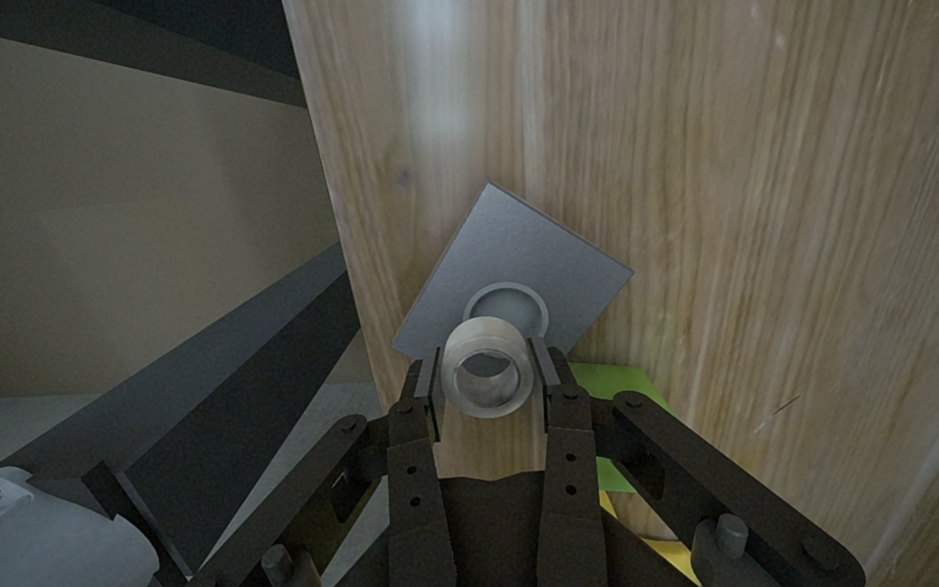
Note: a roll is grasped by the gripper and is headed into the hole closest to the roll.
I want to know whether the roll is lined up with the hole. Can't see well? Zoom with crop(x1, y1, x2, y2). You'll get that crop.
crop(400, 250, 580, 430)
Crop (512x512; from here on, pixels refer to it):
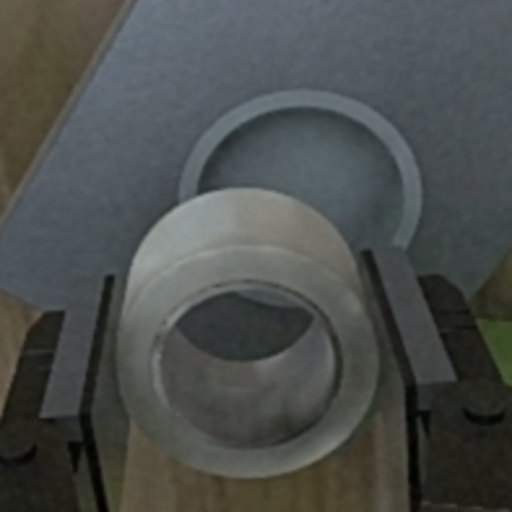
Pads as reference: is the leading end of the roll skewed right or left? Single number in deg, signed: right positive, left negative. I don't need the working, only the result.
0
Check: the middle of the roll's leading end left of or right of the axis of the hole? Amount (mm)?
11.7 mm left
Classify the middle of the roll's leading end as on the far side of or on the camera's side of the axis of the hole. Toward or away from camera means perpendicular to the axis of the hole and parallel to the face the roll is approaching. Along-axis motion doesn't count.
Far side
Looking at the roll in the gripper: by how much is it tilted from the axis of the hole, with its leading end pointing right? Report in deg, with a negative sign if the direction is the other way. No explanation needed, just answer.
-1
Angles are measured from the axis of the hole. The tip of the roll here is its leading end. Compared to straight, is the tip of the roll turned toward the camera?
No
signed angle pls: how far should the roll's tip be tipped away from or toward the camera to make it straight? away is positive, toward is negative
-4°
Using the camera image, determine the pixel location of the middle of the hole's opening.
(299, 203)
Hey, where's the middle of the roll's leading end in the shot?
(243, 294)
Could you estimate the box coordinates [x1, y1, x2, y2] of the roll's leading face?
[127, 186, 359, 394]
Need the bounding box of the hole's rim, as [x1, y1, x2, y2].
[195, 106, 404, 293]
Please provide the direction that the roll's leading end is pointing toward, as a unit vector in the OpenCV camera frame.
[0.02, -0.31, 0.95]
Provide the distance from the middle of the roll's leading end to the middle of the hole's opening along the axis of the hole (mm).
28.0
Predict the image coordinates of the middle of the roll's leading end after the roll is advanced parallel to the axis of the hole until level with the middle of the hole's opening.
(240, 216)
